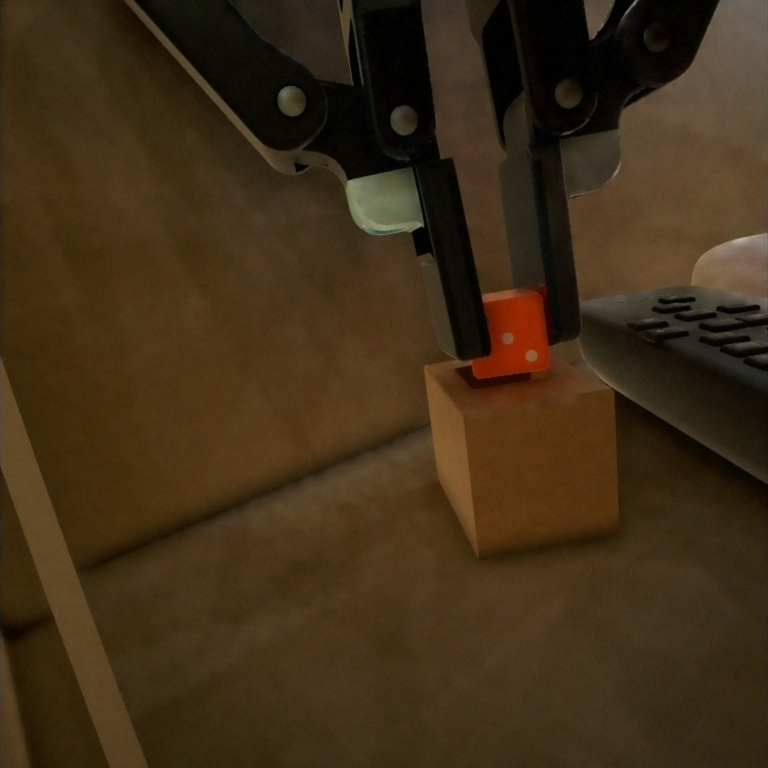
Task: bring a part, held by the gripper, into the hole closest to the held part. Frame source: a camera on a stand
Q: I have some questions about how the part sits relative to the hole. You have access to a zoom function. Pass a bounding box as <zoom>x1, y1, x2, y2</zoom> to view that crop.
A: <zoom>400, 260, 610, 470</zoom>
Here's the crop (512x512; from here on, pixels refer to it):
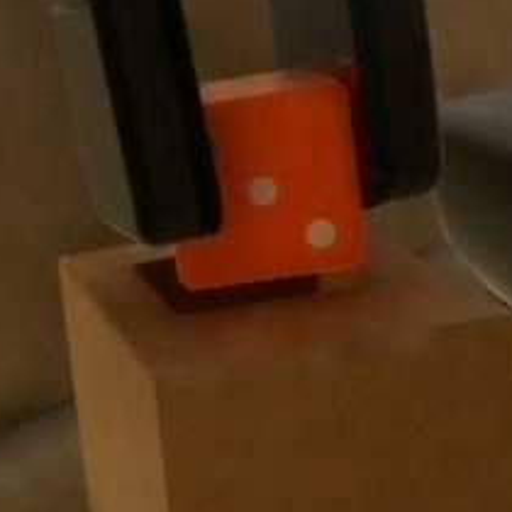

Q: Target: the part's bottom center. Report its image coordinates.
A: [268, 261]

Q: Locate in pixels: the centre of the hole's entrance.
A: [249, 272]

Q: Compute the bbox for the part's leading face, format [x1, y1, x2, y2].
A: [178, 229, 370, 296]

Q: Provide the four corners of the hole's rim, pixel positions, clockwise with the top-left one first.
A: [128, 264], [311, 233], [386, 280], [178, 316]

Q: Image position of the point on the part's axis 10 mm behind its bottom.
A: [252, 147]

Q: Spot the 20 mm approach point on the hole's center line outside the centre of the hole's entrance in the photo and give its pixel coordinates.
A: [228, 44]

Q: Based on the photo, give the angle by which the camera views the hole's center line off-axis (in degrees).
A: 74

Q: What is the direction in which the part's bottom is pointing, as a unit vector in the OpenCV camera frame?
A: [0.18, 0.96, 0.23]

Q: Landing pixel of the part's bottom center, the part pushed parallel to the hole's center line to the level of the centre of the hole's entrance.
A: [269, 274]

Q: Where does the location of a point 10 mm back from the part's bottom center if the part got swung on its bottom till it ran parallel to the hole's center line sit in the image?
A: [258, 148]

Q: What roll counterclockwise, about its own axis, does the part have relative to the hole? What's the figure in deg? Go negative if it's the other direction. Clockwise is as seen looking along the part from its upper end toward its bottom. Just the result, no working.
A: -14

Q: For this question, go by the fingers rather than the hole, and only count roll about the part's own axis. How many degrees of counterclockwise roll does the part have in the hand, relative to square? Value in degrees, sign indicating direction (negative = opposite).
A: -13

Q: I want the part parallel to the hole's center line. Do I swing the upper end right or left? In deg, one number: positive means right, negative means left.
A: +3

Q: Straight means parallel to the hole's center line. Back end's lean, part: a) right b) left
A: b

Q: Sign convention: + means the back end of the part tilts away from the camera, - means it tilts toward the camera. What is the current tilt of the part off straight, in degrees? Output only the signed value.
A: +2

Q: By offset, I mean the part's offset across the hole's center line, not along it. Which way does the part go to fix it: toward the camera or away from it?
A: Away from the camera, 1.1 mm.

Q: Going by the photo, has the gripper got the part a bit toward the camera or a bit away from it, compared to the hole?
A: A bit toward the camera, 1.1 mm.

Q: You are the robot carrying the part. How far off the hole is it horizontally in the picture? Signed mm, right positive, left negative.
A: +1.7 mm

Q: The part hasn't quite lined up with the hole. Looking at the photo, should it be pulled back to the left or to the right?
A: It should be pulled back to the left.
